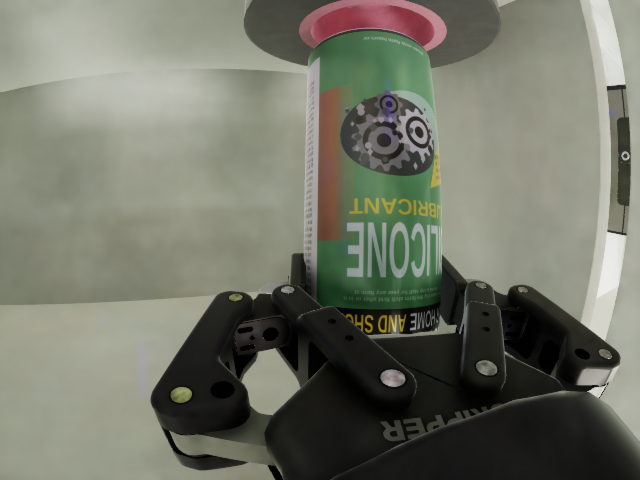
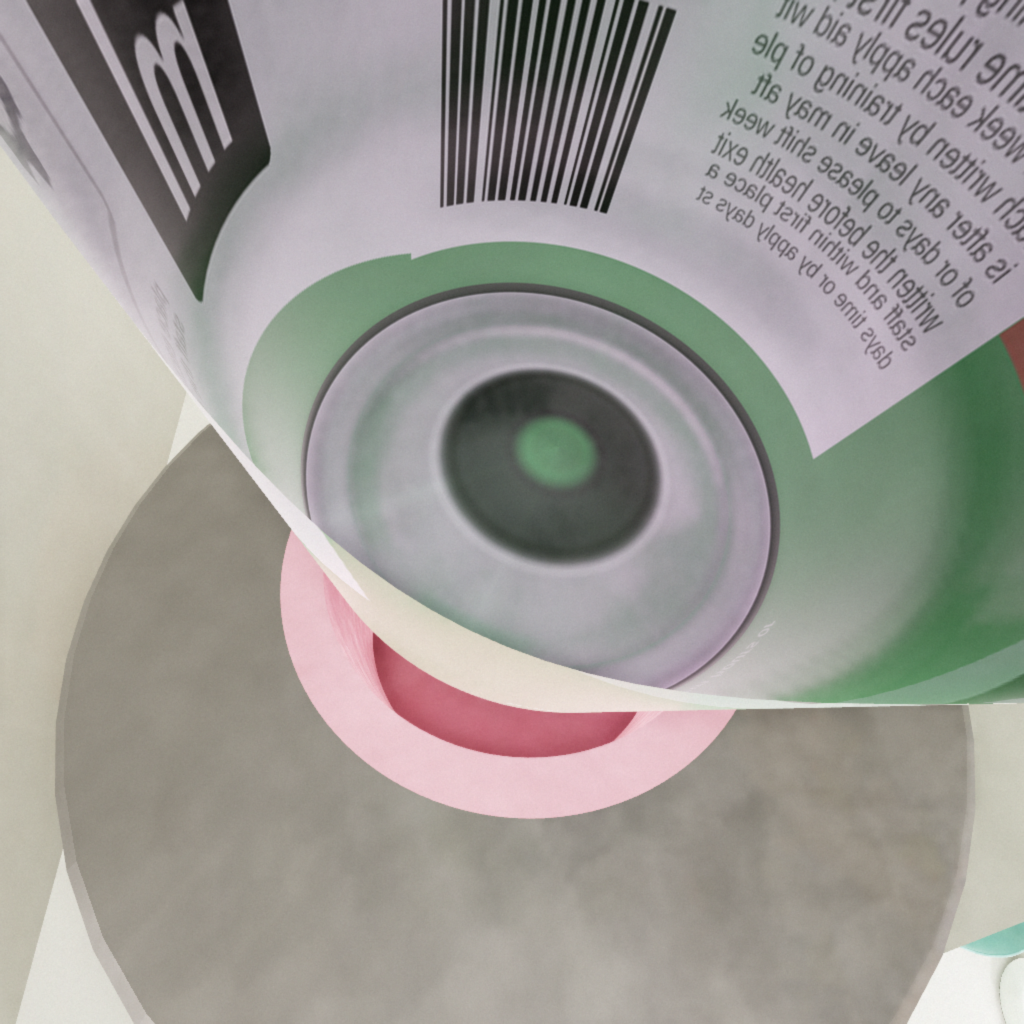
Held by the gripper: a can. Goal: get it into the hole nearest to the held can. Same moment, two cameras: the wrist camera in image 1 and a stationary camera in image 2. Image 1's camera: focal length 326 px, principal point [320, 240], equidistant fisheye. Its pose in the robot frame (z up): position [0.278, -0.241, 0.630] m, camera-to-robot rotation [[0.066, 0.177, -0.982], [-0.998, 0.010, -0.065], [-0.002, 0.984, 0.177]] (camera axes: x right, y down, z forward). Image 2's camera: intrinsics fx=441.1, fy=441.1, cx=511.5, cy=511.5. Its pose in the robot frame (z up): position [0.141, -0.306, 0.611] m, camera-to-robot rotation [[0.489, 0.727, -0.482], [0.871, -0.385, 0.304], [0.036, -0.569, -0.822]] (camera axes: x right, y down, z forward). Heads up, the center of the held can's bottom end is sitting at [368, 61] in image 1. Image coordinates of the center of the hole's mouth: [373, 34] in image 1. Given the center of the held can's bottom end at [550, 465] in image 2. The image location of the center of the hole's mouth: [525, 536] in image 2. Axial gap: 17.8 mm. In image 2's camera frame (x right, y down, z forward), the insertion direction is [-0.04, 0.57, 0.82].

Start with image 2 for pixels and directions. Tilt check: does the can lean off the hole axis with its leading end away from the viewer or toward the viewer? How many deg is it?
Away, 8.7°

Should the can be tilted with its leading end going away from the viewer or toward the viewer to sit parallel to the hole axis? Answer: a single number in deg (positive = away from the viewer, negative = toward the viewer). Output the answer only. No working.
-8.7

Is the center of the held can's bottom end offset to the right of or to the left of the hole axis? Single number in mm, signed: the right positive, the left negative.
2.4

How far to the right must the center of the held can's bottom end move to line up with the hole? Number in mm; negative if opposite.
-2.4

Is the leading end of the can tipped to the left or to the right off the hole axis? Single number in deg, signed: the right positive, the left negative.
-8.4

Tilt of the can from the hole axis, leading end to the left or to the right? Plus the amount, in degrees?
Left, 8.4°

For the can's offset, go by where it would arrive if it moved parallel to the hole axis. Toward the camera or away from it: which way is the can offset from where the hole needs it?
Away

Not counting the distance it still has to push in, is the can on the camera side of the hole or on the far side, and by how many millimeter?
On the far side, 1.8 mm.
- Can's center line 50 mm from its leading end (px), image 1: [372, 145]
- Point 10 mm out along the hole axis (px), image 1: [373, 49]
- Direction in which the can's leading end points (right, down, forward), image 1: [0.01, -1.00, 0.03]
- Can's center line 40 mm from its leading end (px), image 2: [695, 152]
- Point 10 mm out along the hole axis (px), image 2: [528, 503]
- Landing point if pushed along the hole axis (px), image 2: [539, 530]
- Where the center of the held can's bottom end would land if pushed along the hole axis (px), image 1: [367, 33]

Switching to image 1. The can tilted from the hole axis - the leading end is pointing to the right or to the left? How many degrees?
Left, 1.3°

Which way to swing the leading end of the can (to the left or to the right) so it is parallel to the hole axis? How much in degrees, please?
Right, 1.3°
